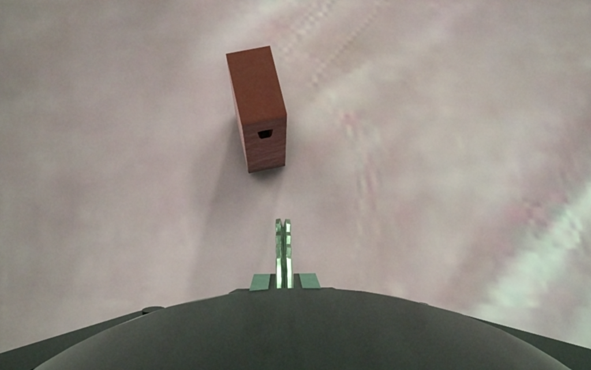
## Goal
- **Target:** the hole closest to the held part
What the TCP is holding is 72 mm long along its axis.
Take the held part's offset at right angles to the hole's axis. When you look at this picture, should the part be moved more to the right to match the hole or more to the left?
right

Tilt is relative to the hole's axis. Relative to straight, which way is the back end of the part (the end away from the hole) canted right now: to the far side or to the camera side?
Camera side

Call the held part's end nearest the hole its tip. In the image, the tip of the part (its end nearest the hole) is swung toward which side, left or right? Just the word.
right

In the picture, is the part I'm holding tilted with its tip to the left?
No

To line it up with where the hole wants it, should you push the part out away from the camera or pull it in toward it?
Push out

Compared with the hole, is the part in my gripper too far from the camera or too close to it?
It's too close to the camera.
